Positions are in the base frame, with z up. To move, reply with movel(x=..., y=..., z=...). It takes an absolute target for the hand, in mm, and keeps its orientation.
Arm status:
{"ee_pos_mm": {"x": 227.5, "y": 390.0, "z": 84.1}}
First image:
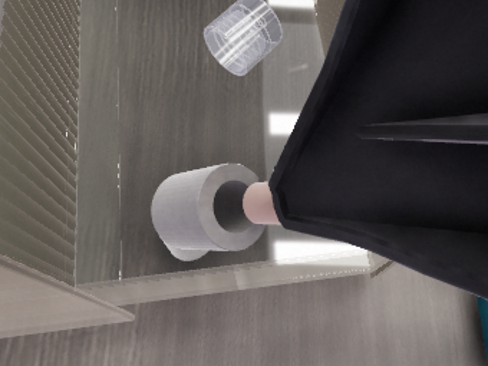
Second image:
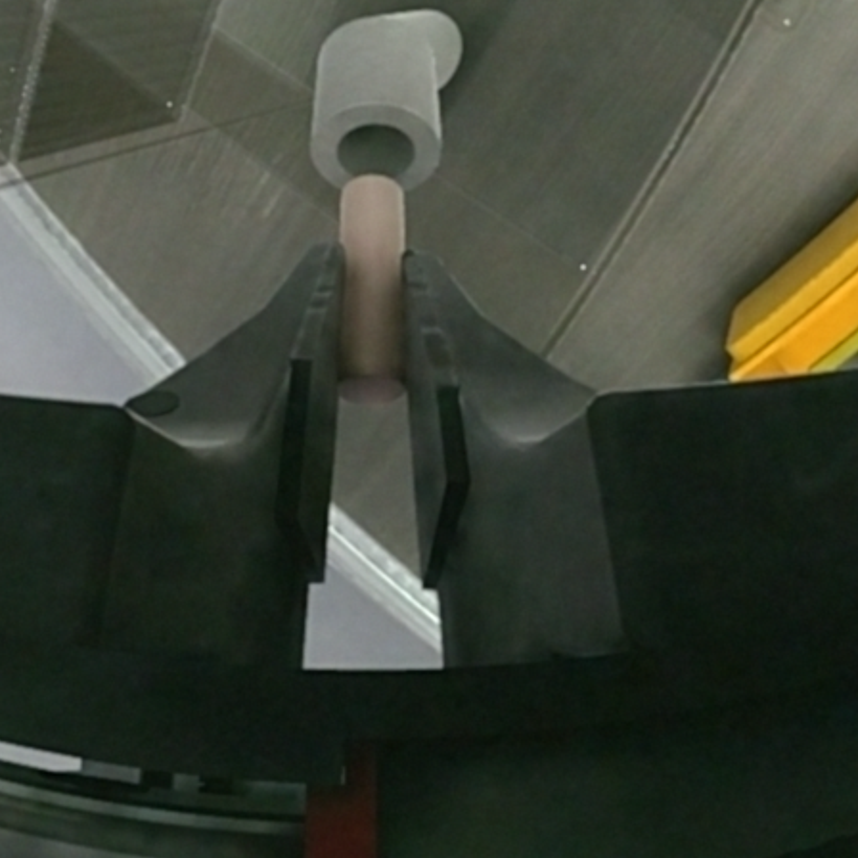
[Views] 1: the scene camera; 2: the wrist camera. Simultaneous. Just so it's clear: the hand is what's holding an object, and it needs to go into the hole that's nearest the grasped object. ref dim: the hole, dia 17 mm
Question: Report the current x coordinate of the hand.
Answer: 227.5
